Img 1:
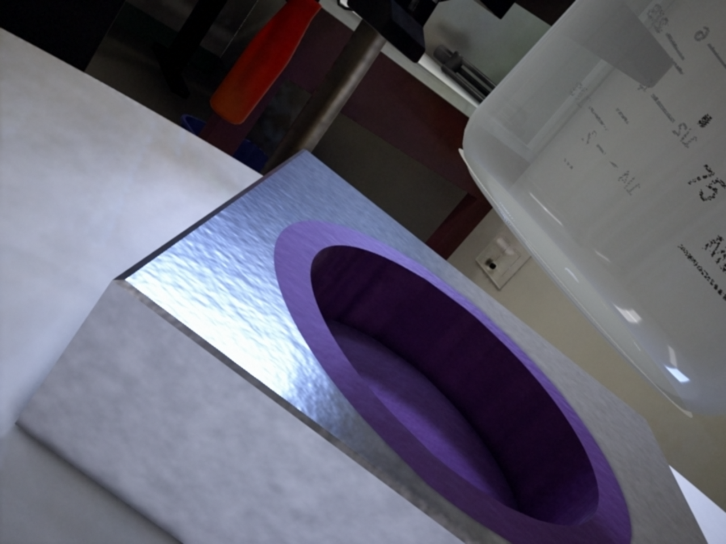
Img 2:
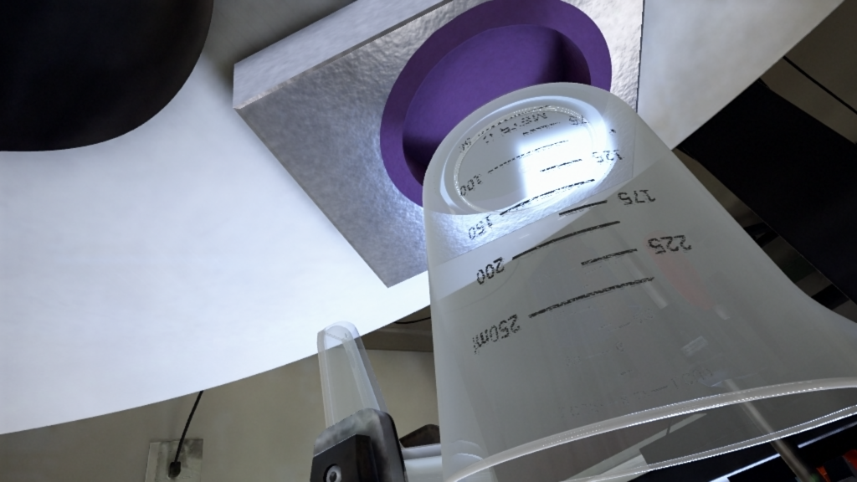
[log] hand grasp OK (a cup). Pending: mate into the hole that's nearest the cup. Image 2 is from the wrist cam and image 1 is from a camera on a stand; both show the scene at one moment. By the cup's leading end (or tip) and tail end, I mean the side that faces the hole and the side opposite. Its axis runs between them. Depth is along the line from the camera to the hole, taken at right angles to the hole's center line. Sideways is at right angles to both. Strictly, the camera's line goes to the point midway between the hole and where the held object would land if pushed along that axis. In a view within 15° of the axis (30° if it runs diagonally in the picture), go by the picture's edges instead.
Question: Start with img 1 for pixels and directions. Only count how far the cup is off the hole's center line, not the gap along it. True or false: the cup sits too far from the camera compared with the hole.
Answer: False

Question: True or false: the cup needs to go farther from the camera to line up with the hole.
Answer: True

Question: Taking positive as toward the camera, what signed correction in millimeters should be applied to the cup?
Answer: -4.7 mm

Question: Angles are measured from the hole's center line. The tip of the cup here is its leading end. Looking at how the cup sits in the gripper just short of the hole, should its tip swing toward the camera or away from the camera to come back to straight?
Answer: Its tip should swing 4.4° away from the camera.

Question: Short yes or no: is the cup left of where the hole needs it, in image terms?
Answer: No

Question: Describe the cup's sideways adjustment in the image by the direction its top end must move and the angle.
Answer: Left, 7.4°

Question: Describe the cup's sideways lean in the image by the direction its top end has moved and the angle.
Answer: Right, 7.4°
